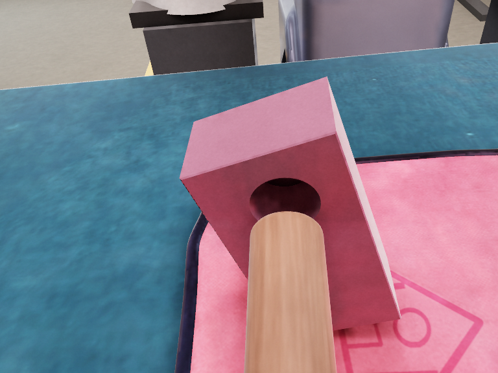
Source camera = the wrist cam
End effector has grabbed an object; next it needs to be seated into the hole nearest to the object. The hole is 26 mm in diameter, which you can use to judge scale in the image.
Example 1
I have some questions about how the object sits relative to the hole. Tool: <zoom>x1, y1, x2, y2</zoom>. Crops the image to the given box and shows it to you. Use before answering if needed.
<zoom>120, 83, 410, 373</zoom>
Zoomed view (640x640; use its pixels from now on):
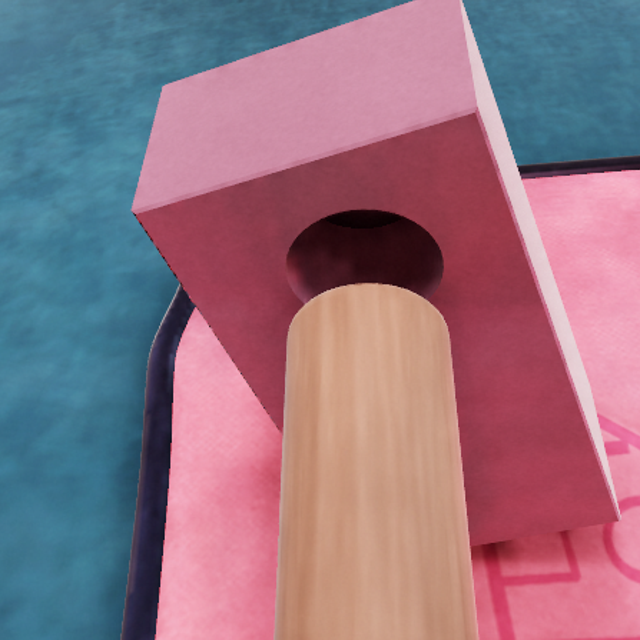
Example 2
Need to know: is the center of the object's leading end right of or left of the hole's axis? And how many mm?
right, 0.4 mm
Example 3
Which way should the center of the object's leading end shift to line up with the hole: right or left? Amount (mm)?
left, 0.4 mm
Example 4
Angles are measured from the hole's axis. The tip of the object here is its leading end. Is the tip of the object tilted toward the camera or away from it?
toward
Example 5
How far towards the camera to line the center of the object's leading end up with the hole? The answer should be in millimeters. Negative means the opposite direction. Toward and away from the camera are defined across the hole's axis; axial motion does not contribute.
0.5
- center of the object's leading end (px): (367, 326)
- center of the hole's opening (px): (364, 269)
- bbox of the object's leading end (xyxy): [291, 276, 445, 371]
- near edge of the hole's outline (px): (362, 209)
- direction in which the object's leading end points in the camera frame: [0.04, -0.72, 0.69]
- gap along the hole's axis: 12.4 mm
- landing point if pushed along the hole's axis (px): (366, 271)
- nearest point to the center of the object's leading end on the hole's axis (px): (365, 324)
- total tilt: 5°
